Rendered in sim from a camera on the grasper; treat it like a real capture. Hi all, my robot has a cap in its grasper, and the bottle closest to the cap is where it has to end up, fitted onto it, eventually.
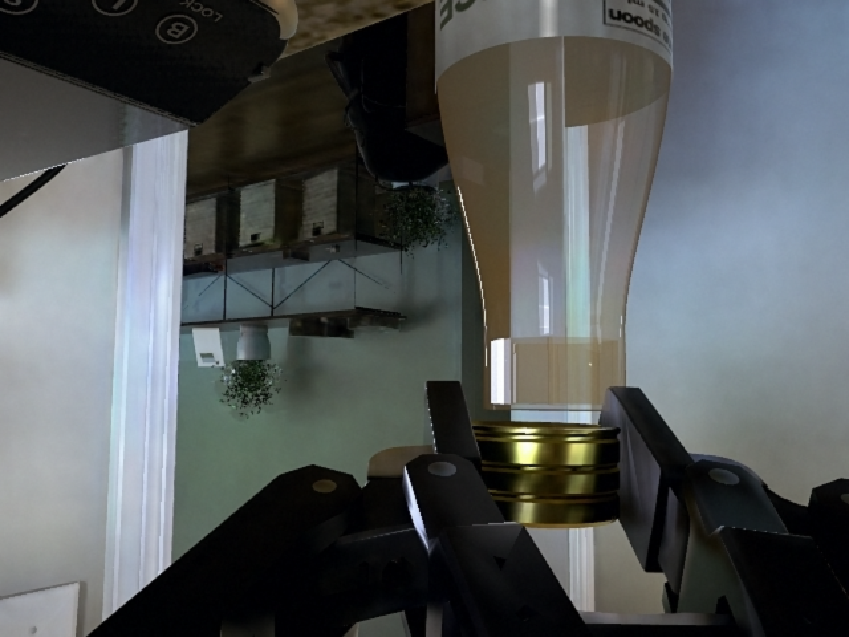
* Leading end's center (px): (535, 424)
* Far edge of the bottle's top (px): (553, 408)
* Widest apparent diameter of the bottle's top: 143 px
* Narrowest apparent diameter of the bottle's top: 3 px
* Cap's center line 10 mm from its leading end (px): (535, 472)
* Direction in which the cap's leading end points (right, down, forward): [0.02, -1.00, 0.10]
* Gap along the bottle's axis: 2.8 mm
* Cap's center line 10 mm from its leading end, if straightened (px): (536, 472)
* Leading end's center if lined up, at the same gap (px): (554, 421)
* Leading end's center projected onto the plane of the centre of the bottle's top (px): (535, 410)
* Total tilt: 1 degree
